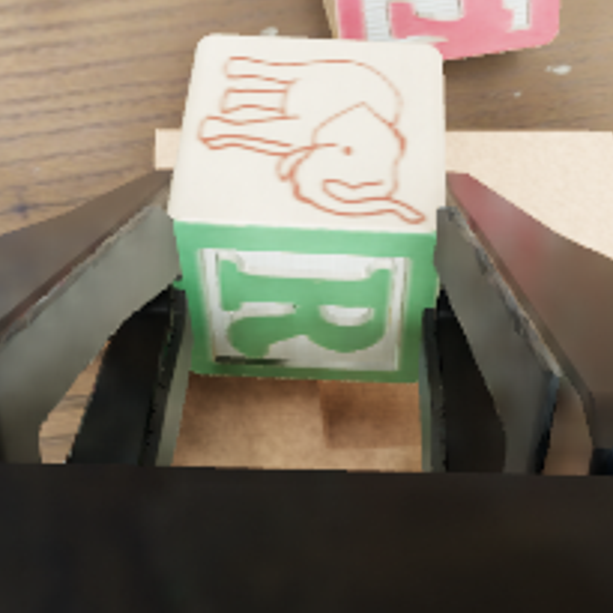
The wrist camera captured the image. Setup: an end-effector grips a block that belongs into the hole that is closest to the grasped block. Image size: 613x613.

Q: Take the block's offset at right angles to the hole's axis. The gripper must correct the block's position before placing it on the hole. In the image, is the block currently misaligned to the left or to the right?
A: To the left
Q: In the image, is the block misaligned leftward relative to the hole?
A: Yes
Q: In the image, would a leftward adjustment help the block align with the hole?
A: No
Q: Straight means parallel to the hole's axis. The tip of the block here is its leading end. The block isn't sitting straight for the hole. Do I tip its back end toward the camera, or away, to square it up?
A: Toward
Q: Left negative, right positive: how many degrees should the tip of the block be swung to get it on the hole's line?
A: -9°
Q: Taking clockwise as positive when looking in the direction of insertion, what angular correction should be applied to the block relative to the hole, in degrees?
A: -9°
